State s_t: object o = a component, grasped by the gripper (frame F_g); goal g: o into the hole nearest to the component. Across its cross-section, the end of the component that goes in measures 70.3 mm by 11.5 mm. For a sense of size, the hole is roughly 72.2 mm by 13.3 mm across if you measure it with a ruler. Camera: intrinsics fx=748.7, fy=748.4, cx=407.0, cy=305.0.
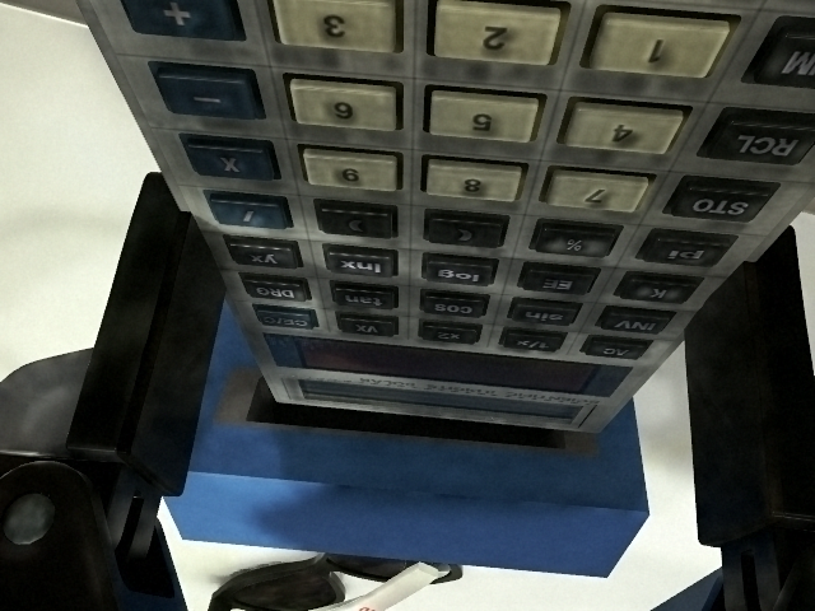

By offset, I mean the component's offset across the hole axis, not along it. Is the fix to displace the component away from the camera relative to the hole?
Yes

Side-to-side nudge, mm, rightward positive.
-7 mm

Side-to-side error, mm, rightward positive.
7 mm

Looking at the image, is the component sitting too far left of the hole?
No

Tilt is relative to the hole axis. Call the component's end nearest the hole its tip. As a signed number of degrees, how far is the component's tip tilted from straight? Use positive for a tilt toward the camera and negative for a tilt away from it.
-15°
